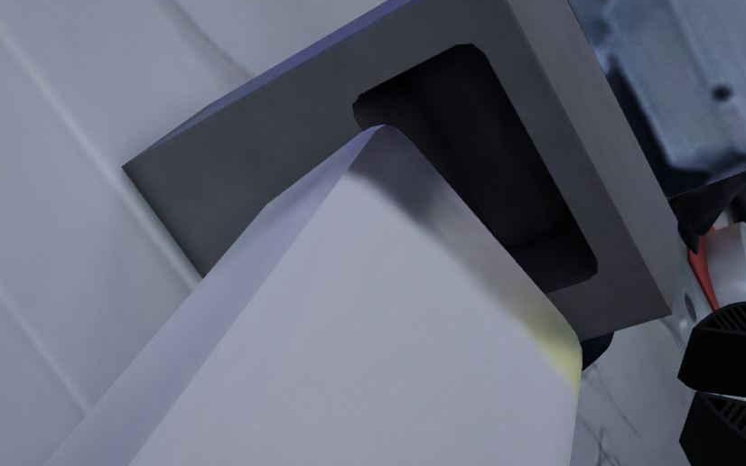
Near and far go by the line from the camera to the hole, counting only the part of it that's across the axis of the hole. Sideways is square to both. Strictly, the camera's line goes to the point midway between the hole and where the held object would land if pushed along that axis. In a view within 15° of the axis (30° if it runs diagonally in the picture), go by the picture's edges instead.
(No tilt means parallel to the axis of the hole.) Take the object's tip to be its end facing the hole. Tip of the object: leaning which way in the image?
Left
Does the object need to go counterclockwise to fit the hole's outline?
No
